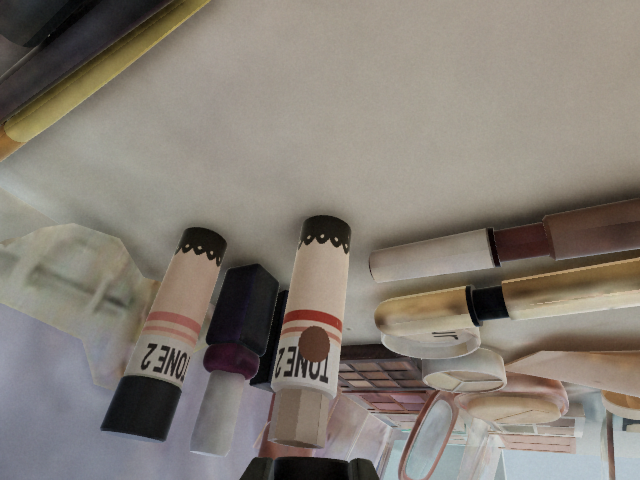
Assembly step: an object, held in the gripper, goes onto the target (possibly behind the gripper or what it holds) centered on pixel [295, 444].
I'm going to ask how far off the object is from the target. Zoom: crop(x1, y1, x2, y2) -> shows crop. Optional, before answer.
crop(260, 320, 420, 480)
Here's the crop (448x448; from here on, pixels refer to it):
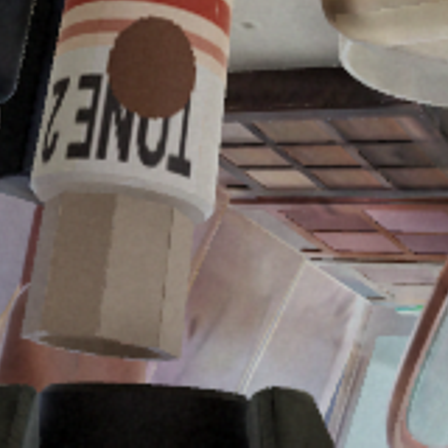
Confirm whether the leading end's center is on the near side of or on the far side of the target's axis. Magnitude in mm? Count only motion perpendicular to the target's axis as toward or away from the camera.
Near side, 1.9 mm
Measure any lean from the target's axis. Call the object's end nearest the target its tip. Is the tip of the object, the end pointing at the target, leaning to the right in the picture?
No
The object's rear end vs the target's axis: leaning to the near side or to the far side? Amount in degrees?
Far side, 1°
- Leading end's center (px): [146, 392]
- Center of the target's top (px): [100, 347]
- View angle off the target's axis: 84°
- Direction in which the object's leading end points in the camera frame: [0.04, -0.83, 0.56]
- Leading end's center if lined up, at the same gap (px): [94, 386]
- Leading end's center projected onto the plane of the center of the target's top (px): [151, 352]
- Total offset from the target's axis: 5.2 mm
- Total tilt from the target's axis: 5°
